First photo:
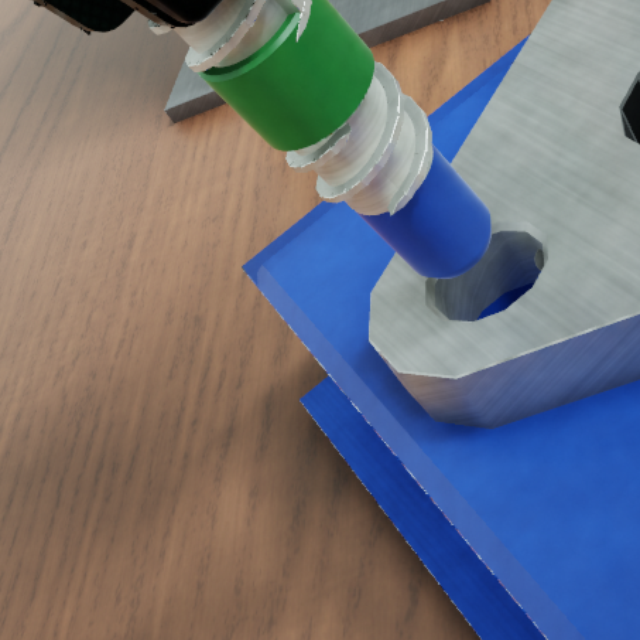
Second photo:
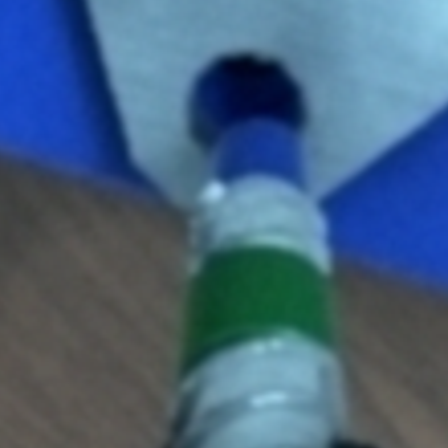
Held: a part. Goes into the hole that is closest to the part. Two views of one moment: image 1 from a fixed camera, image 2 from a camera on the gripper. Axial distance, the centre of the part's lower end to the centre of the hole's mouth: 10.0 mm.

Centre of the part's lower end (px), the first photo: [458, 247]
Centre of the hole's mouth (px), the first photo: [485, 270]
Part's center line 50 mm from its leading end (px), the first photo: [271, 45]
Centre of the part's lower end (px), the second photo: [259, 149]
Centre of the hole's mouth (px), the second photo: [246, 111]
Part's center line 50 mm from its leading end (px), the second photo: [259, 359]
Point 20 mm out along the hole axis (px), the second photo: [243, 153]
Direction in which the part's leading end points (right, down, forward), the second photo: [-0.02, -0.58, 0.81]
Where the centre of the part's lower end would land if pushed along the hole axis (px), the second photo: [260, 128]
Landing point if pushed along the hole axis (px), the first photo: [484, 287]

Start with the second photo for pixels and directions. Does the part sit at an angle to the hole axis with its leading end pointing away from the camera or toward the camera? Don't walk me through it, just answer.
Toward

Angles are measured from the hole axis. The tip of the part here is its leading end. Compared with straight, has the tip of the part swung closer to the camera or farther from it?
closer

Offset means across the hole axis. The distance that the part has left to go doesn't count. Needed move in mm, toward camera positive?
3 mm

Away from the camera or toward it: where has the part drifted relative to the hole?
Away from it

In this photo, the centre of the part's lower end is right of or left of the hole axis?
Right

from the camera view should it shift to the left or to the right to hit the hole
to the left

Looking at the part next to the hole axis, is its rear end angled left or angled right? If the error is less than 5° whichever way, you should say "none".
none

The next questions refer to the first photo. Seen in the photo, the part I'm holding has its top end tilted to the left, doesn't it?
Yes

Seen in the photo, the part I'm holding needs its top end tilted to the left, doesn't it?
No
